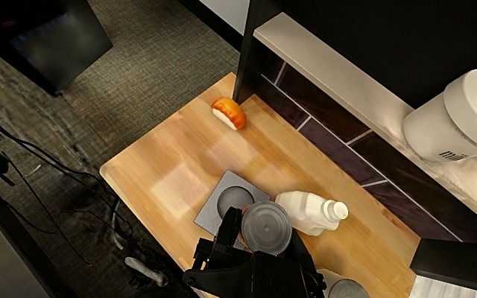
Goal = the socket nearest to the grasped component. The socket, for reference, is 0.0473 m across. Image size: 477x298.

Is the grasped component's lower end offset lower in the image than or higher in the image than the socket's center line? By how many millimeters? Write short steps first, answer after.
Leading end at (251, 225), socket at (236, 205)
Gap along the axis ≈ 12.2 mm
Pushed straight in, it lands at (249, 225)
Its miss has a component of 19.9 px toward the bottom of the picture
Scale that way ≈ 0.88 px/mm
Offset = 19.9 / 0.88 = 22.6 mm
So: 22.6 mm lower
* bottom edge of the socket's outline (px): (236, 226)
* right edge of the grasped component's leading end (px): (270, 225)
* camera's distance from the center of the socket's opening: 23.5 cm
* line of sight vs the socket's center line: 8°
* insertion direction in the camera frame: [-0.14, 0.36, 0.92]
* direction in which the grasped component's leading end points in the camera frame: [-0.15, 0.36, 0.92]
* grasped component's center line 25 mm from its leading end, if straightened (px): (256, 226)
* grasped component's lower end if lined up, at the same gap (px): (237, 204)
